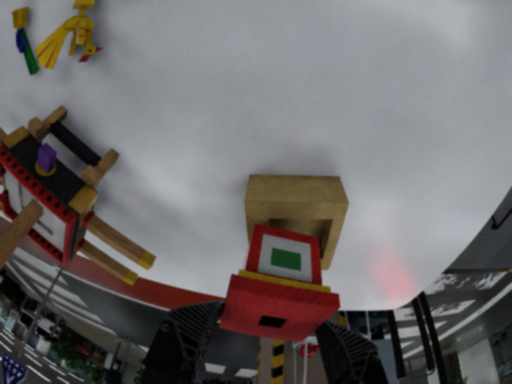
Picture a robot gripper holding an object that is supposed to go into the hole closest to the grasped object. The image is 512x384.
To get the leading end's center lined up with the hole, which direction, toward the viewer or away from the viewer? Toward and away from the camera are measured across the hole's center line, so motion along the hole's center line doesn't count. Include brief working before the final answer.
Leading end at (278, 251), hole at (298, 240)
Gap along the axis ≈ 13.4 mm
Pushed straight in, it lands at (278, 239)
Its miss has a component of 1.7 px toward the viewer
Scale that way ≈ 0.71 px/mm
Offset = 1.7 / 0.71 = 2.4 mm
Final answer: Away
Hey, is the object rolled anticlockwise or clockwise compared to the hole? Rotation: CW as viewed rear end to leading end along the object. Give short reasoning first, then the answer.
Across its leading end, its midline runs from (248, 244) to (307, 257)
Matched to the hole, that would run from (248, 249) to (309, 252)
So it's rolled about 14° clockwise
Final answer: Clockwise
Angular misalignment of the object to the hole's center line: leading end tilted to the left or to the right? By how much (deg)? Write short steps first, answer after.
Leading end at (278, 251)
50 mm back along its center line: (274, 300)
If it were straight, that would be at (277, 302)
The difference has a component of 2.7 px to the left
At about 1.35 px/mm, that's 2.7 / 1.35 = 2.0 mm
Its rear end leans asin(2.0 / 50) = 2° that way, so its leading end points to the right
Final answer: Right, 2°
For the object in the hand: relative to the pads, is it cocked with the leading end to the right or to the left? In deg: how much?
0°
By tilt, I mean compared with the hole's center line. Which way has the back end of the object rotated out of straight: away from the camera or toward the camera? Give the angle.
Toward the camera, 2°
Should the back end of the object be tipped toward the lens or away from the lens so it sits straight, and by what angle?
Away from the lens, 2°
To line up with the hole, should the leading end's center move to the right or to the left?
Right
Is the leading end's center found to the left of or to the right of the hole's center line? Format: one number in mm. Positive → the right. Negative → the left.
-17.9
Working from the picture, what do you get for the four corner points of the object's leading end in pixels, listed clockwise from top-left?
(254, 222), (318, 237), (297, 273), (243, 262)
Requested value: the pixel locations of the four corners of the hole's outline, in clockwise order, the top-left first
(267, 218), (333, 219), (322, 258), (268, 258)
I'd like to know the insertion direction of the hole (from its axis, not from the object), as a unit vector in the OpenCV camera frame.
[0.08, -0.60, 0.80]
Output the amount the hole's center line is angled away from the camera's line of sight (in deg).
49°
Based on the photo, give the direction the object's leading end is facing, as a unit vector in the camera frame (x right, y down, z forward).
[0.13, -0.56, 0.82]
